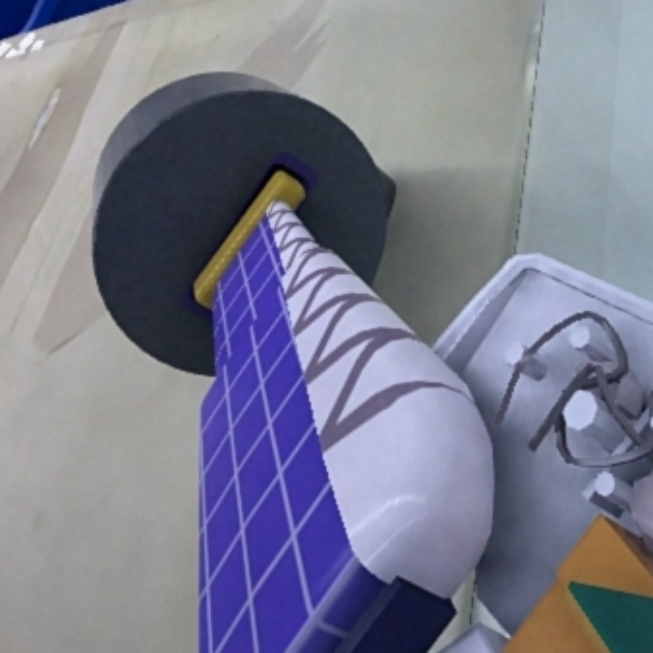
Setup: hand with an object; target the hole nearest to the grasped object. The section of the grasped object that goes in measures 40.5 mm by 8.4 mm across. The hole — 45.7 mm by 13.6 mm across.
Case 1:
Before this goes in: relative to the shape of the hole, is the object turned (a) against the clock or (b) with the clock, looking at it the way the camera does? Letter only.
b

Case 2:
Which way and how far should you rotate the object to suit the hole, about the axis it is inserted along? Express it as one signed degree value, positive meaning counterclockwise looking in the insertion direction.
+2°

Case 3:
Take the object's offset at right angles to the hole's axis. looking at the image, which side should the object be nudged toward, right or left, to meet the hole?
right

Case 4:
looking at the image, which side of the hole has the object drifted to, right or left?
left

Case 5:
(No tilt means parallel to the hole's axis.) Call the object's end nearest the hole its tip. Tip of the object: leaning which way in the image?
Right

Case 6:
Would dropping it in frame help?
Yes

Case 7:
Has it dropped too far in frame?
No

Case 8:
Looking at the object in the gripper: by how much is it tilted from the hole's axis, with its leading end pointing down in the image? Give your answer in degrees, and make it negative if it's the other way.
-1
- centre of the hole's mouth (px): (250, 238)
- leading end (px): (246, 233)
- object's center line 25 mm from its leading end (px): (258, 270)
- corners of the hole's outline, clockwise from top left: (275, 159), (313, 183), (225, 316), (185, 296)
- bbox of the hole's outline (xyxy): [185, 159, 313, 316]
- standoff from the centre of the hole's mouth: 4.0 mm
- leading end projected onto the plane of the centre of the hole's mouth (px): (243, 228)
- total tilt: 6°
